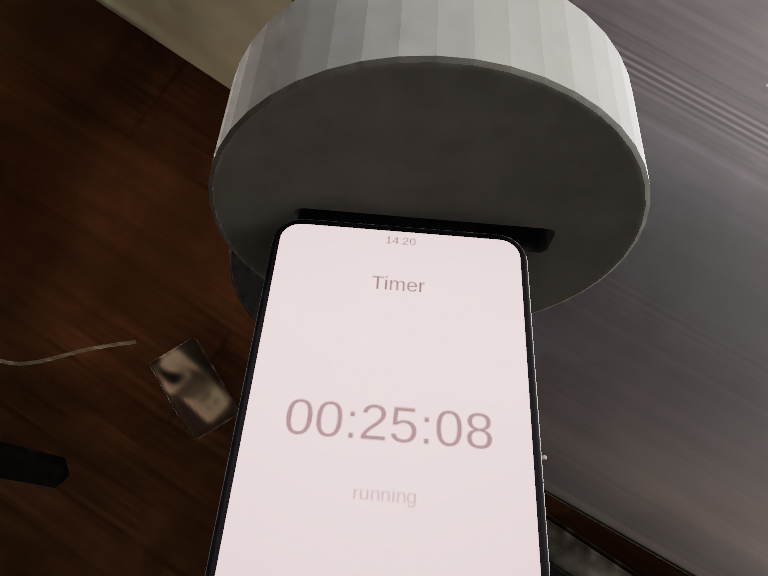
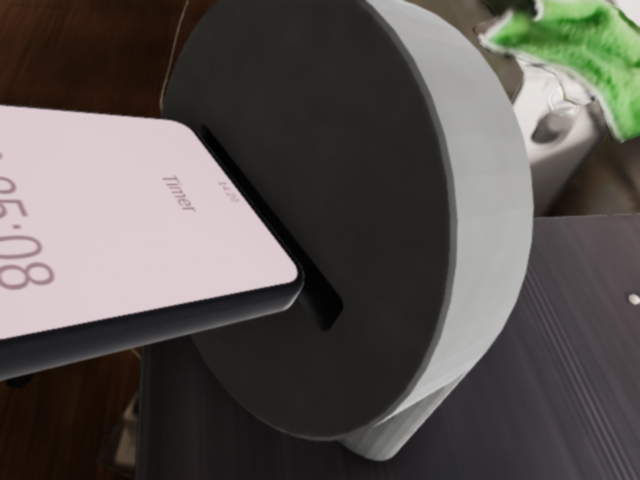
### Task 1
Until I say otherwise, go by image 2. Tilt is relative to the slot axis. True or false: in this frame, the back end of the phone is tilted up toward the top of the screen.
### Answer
True
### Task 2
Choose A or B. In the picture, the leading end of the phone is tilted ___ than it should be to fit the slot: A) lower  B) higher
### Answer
A
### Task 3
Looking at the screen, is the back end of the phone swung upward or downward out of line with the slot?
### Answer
upward
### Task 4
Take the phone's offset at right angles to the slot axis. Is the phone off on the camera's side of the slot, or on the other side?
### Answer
the other side
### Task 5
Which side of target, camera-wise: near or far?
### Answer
Far.
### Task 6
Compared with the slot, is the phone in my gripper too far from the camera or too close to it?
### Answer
It's too far from the camera.
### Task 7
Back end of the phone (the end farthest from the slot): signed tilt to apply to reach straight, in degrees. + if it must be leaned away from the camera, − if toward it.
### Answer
2°
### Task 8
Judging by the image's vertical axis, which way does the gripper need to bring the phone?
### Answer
Down
